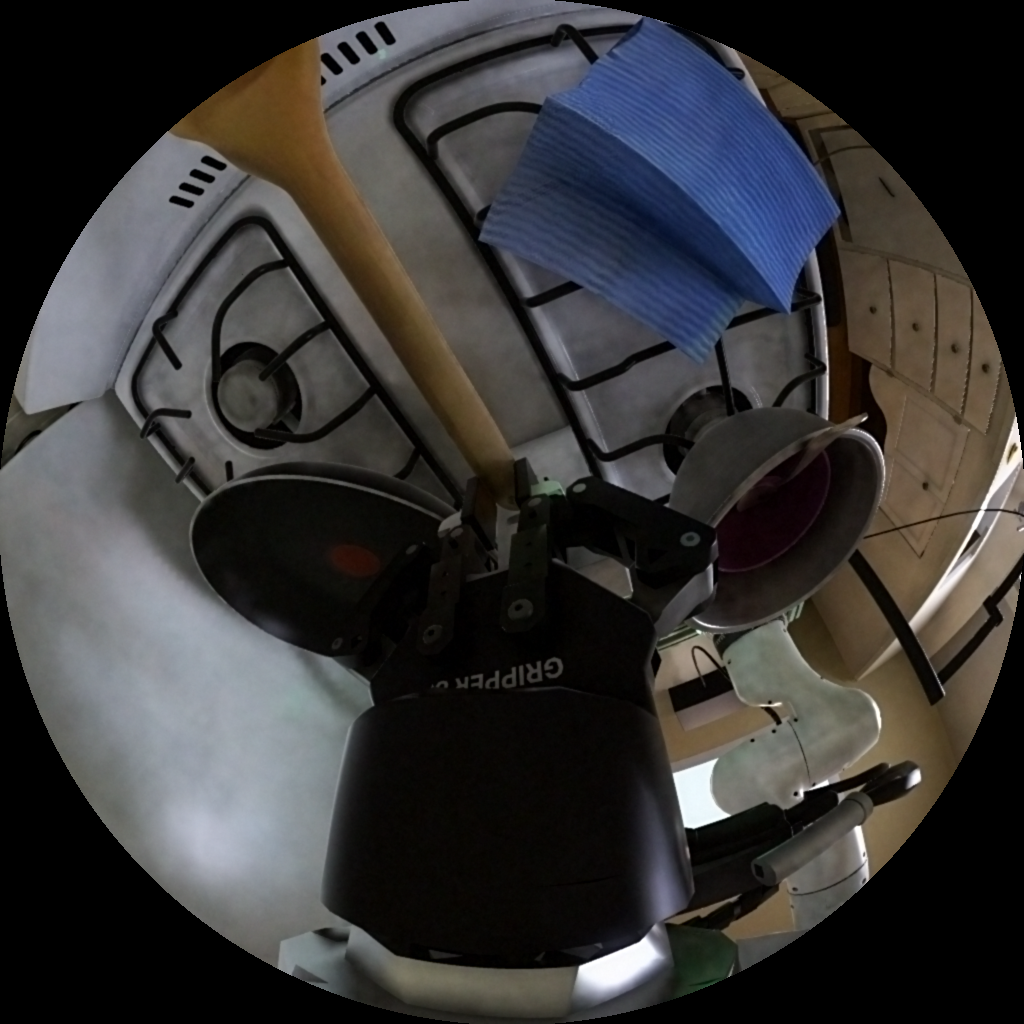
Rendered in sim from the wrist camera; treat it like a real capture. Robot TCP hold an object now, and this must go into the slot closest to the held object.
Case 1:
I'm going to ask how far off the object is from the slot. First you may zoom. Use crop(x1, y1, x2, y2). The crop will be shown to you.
crop(440, 370, 600, 530)
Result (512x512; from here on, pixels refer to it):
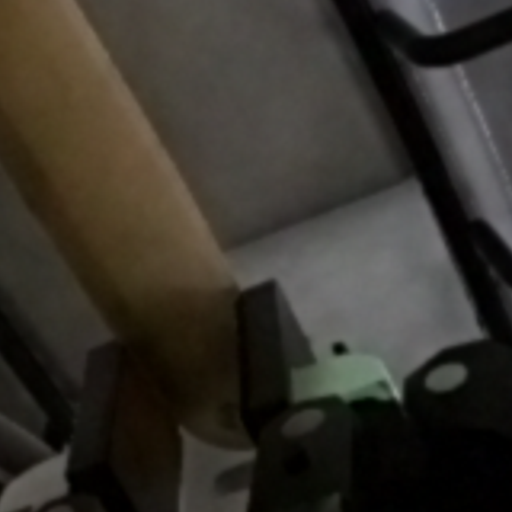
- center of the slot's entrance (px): (270, 466)
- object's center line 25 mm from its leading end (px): (192, 342)
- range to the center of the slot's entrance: 19.4 cm
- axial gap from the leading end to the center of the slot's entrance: 6.1 mm
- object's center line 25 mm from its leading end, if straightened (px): (190, 324)
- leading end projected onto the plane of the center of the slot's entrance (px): (265, 462)
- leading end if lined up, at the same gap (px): (257, 441)
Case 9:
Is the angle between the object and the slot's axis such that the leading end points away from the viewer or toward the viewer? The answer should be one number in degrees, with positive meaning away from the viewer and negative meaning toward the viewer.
10
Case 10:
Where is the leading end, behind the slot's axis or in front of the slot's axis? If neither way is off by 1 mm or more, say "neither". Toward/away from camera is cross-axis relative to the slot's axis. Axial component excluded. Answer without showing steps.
behind
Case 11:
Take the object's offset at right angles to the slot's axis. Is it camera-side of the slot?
No.
